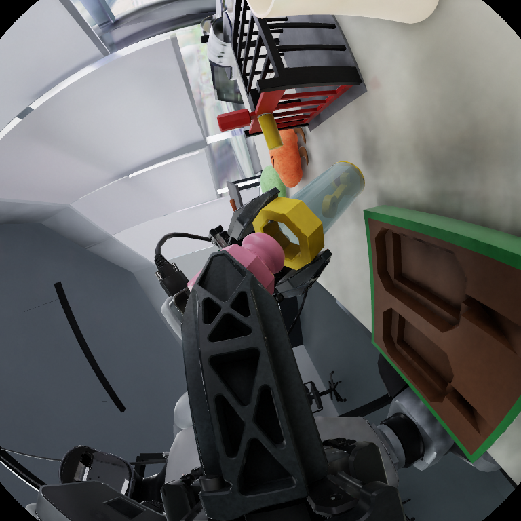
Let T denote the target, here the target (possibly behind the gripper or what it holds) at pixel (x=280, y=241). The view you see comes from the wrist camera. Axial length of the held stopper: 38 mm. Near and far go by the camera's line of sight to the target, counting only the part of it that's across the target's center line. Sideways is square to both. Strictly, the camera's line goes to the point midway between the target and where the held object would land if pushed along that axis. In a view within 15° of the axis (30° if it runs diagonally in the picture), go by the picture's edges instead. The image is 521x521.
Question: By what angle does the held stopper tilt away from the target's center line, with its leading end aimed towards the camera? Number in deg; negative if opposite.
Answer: -1

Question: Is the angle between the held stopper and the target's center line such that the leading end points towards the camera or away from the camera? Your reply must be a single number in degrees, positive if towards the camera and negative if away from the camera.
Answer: -1

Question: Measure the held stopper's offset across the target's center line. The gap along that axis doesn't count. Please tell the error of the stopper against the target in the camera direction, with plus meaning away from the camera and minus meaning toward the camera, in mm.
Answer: -5.5 mm

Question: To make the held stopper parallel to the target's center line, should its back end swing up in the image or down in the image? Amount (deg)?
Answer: up, 5 degrees

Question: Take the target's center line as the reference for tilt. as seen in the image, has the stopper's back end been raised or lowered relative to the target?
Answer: it's been lowered.

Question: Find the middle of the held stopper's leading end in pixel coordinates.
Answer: (267, 248)

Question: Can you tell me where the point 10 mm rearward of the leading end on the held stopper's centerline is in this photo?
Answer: (255, 262)

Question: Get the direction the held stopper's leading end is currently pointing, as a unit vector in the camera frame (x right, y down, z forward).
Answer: [0.58, -0.65, 0.49]

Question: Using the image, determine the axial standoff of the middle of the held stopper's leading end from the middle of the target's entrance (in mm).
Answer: 11.5 mm

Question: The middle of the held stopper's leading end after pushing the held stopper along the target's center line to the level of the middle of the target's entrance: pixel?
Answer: (282, 234)

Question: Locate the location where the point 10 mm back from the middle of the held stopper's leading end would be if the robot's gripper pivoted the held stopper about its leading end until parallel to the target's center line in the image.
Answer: (253, 261)
